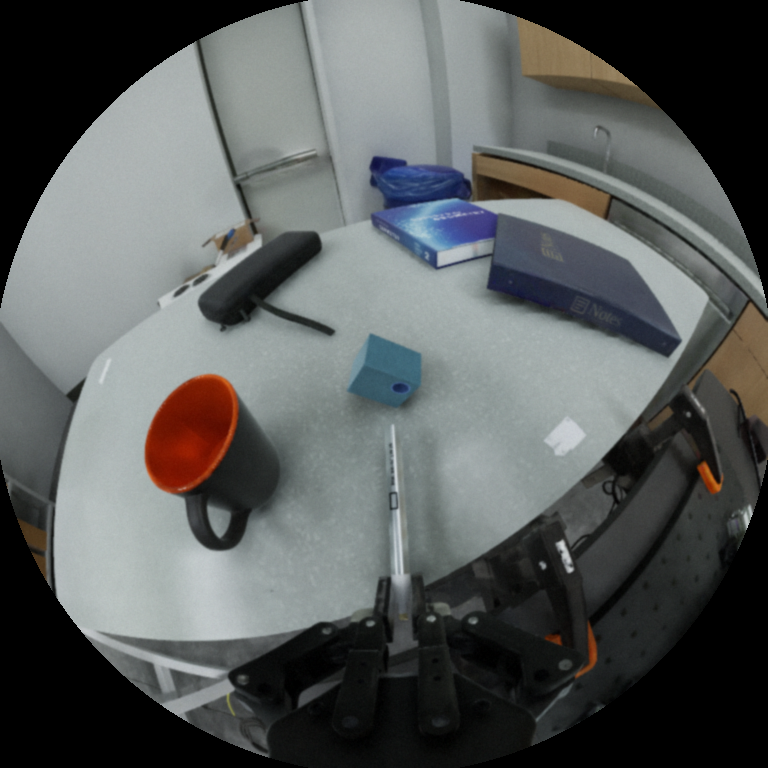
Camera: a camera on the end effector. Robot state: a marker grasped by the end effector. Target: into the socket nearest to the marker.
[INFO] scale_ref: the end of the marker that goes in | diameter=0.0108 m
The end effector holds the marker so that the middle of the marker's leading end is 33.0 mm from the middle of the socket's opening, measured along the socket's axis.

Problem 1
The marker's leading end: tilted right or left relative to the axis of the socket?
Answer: left
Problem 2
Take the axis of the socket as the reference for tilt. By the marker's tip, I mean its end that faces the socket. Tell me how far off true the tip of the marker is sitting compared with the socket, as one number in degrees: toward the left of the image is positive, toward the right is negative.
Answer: 8.0°
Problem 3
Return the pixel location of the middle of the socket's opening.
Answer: (400, 388)
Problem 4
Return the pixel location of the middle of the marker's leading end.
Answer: (392, 426)
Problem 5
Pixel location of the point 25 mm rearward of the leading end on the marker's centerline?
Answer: (394, 460)
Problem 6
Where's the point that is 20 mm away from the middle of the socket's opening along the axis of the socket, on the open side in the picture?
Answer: (398, 410)
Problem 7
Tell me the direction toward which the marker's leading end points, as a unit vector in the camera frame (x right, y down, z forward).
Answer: [-0.04, -0.81, 0.59]
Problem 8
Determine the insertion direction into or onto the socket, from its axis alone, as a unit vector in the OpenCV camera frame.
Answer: [0.10, -0.80, 0.59]
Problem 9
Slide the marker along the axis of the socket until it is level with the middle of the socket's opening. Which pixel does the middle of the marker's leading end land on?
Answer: (395, 388)
